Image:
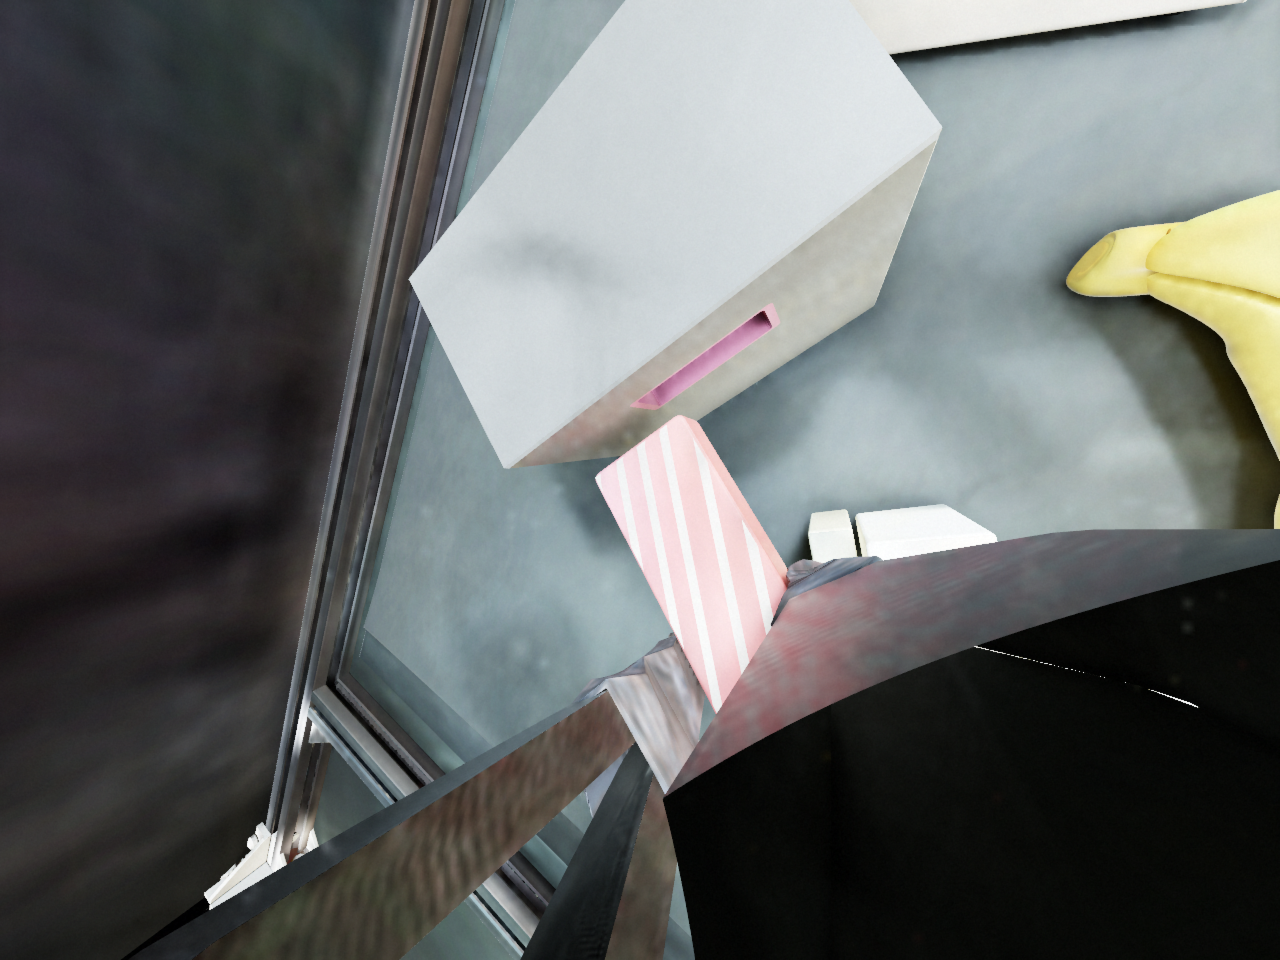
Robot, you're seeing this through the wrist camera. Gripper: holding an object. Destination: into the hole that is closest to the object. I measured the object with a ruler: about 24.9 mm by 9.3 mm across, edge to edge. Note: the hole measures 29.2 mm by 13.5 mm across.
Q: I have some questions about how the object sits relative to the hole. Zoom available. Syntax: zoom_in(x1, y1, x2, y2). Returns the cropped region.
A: zoom_in(370, 150, 900, 680)
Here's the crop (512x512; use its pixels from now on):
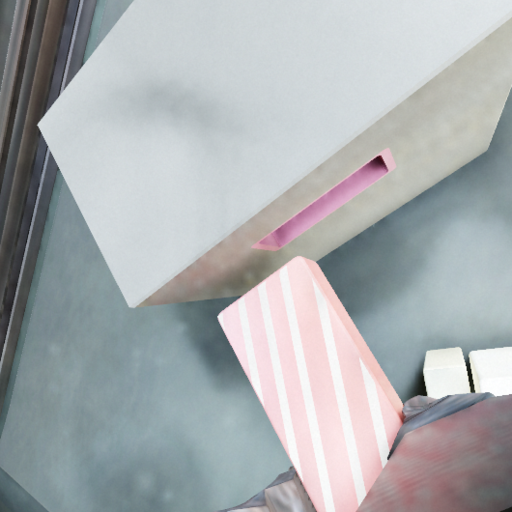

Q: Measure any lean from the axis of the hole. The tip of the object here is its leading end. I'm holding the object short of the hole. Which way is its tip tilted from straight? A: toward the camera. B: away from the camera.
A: B

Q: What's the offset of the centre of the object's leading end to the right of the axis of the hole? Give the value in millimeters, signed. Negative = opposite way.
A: -19.9

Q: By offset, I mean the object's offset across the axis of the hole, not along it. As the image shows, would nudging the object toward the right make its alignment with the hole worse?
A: No

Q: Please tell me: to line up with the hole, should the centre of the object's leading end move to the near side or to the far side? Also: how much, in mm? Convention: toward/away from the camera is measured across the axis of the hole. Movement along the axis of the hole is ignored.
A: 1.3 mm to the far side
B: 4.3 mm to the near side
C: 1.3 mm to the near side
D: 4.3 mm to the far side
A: B

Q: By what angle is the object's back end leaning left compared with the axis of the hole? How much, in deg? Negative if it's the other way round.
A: -1

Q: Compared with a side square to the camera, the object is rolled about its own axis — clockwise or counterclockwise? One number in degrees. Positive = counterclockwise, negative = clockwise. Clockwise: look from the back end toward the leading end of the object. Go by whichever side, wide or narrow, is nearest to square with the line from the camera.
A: 21
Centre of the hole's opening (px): [323, 207]
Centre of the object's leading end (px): [264, 287]
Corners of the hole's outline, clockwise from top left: [257, 243], [380, 153], [389, 171], [280, 247]
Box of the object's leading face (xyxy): [214, 252, 314, 315]
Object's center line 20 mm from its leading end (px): [307, 363]
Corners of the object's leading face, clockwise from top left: [214, 315], [299, 252], [314, 258], [235, 315]
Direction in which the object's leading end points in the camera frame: [-0.47, -0.85, 0.23]
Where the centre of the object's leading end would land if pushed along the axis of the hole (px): [248, 259]
